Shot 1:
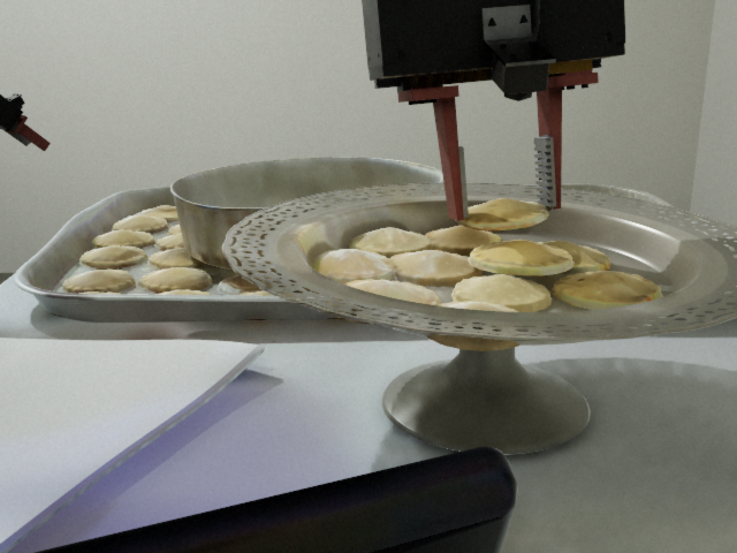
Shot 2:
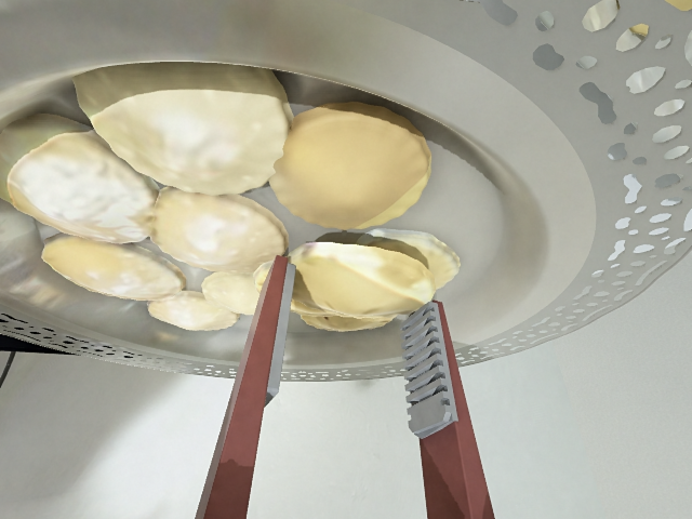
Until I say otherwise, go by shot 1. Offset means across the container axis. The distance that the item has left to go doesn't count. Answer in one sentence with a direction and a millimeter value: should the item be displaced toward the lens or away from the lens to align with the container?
It should be displaced 45.7 mm toward the lens.

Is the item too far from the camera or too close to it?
Too far from the camera, by 45.7 mm.

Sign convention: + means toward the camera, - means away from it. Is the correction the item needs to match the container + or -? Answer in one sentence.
The correction is +.

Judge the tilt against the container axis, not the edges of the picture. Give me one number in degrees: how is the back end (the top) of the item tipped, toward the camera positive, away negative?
+2°

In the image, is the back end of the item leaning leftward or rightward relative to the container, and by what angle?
Leftward, 4°

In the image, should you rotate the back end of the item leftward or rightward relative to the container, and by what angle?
Rightward, 4°

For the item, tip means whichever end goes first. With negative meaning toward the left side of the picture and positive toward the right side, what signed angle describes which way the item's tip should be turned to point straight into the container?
-4°

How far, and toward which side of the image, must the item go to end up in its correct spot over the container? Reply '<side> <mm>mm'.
left 3.9mm

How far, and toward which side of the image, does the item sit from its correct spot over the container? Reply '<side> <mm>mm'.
right 3.9mm

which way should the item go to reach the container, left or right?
left
